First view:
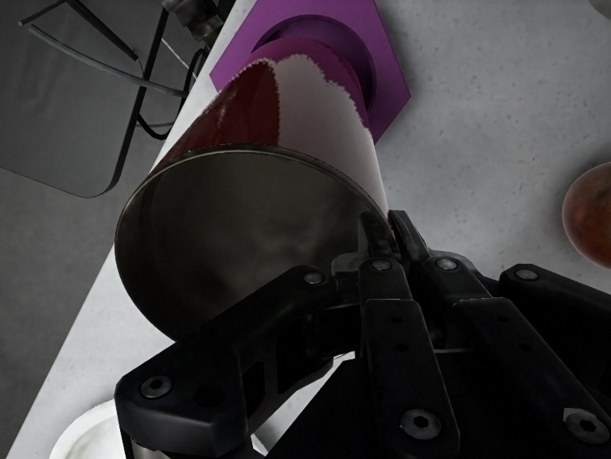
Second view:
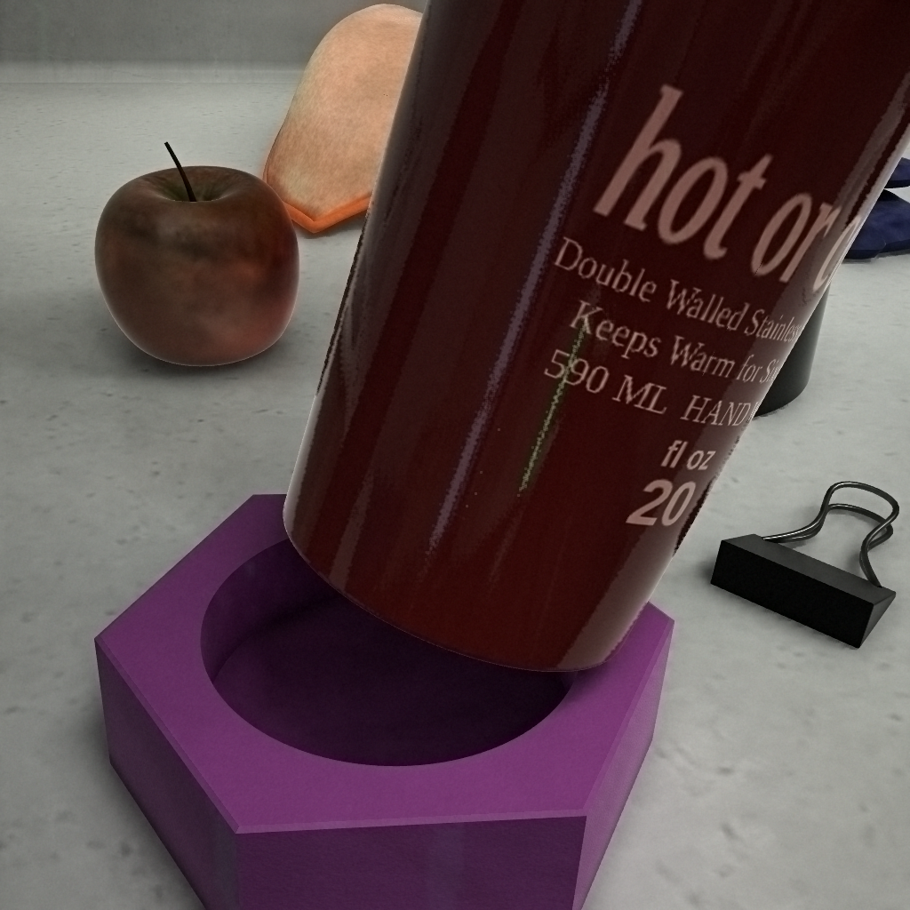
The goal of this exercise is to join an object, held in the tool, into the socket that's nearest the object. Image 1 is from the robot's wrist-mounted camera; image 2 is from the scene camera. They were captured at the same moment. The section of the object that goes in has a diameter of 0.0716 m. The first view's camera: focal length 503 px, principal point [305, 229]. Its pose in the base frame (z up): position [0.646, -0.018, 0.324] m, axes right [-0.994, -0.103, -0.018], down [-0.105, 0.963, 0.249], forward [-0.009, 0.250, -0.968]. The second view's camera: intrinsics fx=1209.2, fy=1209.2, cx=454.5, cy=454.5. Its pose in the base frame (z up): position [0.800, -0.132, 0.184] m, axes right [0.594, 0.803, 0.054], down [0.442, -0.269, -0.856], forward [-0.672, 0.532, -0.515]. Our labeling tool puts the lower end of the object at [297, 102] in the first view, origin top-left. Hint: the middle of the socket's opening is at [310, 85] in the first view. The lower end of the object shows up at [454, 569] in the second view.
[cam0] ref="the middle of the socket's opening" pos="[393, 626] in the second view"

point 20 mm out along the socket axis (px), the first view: [309, 84]
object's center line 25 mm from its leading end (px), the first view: [293, 122]
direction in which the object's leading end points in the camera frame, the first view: [0.08, -0.58, 0.81]
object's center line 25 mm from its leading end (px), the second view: [503, 453]
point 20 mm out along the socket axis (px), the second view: [396, 543]
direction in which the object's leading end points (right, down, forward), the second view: [-0.36, 0.88, 0.30]
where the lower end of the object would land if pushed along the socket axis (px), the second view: [450, 625]
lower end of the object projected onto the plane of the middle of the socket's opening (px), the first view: [298, 102]
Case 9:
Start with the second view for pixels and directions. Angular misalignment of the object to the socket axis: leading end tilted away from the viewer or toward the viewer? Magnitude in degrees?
12 degrees toward
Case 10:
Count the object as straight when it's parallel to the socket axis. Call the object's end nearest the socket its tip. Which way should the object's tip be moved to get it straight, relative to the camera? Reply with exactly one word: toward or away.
away
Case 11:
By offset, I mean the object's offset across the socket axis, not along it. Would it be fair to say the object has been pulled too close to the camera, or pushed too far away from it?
pushed
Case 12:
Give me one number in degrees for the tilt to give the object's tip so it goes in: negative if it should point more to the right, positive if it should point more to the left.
-18°
